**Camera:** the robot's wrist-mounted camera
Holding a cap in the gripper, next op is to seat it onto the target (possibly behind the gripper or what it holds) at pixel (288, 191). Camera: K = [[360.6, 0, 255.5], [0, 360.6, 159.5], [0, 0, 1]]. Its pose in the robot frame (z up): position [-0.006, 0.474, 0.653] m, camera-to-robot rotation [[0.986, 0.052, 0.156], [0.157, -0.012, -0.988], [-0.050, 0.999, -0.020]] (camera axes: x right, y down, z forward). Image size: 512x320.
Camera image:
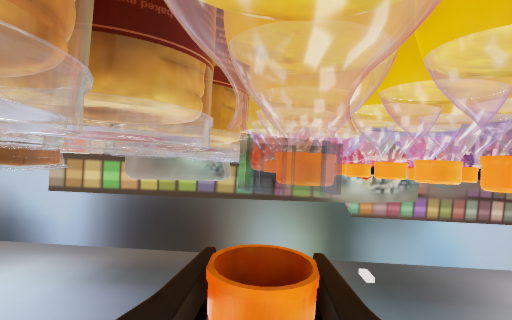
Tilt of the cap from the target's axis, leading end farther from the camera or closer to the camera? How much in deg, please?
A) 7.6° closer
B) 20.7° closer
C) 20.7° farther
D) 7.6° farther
A
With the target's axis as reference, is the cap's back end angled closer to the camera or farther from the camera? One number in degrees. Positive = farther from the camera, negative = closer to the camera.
7.6
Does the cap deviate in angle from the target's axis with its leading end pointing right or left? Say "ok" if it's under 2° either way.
ok
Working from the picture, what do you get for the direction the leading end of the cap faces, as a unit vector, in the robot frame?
[-0.02, 0.13, -0.99]
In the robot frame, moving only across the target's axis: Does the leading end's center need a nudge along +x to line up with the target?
yes
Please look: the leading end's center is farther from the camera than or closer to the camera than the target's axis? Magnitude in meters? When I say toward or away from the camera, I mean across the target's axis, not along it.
Hard to tell from this view: somewhere between 0.0020 m farther and 0.0180 m farther. I'd look again from closer, or from another side.
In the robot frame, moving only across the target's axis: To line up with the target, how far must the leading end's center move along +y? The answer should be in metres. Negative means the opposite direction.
0.0095
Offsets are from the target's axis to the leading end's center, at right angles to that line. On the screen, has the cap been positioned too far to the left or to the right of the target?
It has been positioned too far to the left.
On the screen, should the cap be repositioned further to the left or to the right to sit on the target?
It should be repositioned further to the right.
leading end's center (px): (263, 263)
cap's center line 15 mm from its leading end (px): (260, 314)
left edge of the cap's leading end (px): (207, 259)
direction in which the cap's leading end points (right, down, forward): [0.05, -0.99, -0.11]
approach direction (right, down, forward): [0.05, -1.00, 0.02]
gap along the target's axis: 0.0210 m
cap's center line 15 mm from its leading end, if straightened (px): (260, 318)
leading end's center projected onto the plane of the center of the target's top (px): (266, 188)
